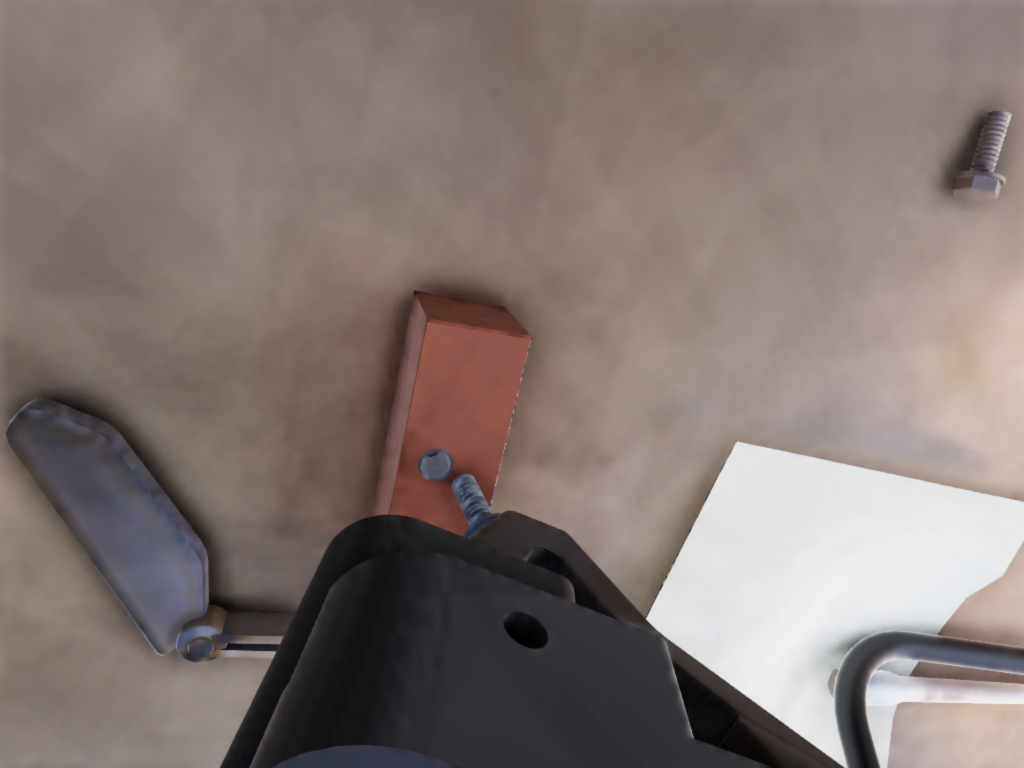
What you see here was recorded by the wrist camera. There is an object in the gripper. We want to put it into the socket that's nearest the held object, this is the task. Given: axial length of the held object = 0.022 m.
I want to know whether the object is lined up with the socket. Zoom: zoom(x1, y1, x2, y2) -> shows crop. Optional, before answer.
zoom(360, 410, 510, 560)
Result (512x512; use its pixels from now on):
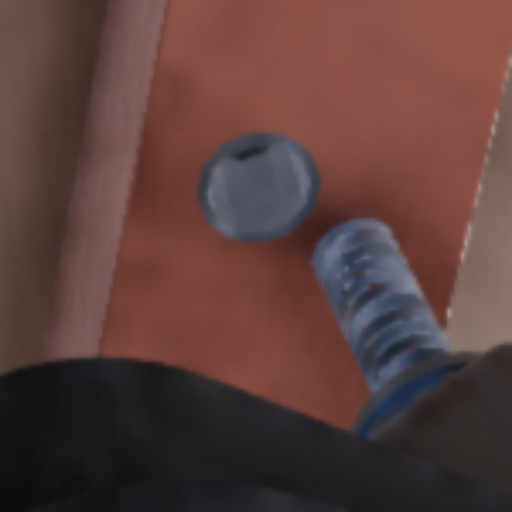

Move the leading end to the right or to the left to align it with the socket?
left

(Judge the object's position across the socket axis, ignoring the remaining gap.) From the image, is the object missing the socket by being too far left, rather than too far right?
No

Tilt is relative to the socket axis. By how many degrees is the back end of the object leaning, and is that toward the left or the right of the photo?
5°, toward the right.

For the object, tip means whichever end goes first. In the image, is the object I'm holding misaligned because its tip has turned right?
No

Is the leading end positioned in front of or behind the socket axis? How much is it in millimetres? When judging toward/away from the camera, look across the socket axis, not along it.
5.7 mm behind

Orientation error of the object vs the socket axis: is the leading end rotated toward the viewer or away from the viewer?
toward

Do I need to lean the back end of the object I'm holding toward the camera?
Yes.
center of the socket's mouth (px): (259, 187)
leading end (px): (353, 253)
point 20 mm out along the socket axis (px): (301, 341)
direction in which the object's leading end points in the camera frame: [-0.36, -0.50, 0.79]
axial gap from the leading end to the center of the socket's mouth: 2.1 mm
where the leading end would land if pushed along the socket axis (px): (348, 238)
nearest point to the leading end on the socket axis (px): (263, 202)
